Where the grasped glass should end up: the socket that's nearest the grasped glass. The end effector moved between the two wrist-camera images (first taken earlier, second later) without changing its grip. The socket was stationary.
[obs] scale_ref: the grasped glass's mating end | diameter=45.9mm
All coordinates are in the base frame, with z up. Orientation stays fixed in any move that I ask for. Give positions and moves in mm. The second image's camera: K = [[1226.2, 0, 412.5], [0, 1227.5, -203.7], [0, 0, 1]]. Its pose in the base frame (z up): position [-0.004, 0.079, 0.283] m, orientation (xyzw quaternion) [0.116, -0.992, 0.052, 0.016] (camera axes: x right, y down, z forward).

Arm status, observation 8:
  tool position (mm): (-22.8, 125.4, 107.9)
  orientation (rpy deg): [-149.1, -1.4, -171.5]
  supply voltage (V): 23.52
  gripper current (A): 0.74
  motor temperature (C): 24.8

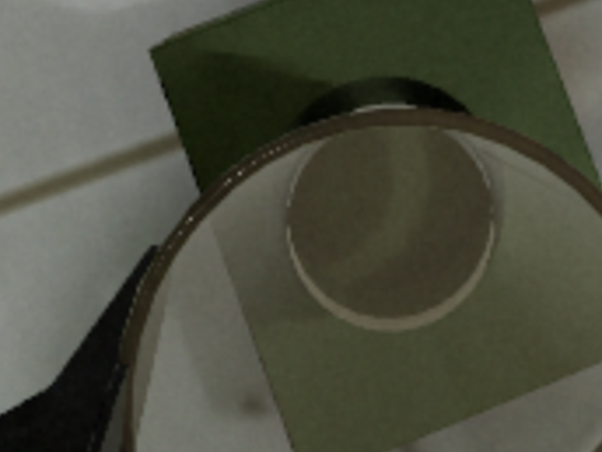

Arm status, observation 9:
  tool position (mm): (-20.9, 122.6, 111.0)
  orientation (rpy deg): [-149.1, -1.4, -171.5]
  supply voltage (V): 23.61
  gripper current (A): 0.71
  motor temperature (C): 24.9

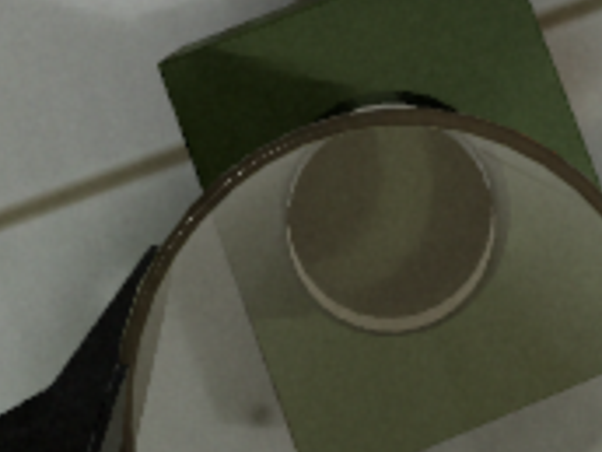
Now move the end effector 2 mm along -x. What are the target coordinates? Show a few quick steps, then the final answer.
Now at (-20.9, 122.6, 111.0)
Move by (-2.0, 0.0, 0.0)
x: -20.9 - 2.0 = -22.9
y: 122.6 + 0.0 = 122.6
z: 111.0 + 0.0 = 111.0
Final answer: (-22.9, 122.6, 111.0)

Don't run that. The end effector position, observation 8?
(-22.8, 125.4, 107.9)

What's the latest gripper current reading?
0.71 A
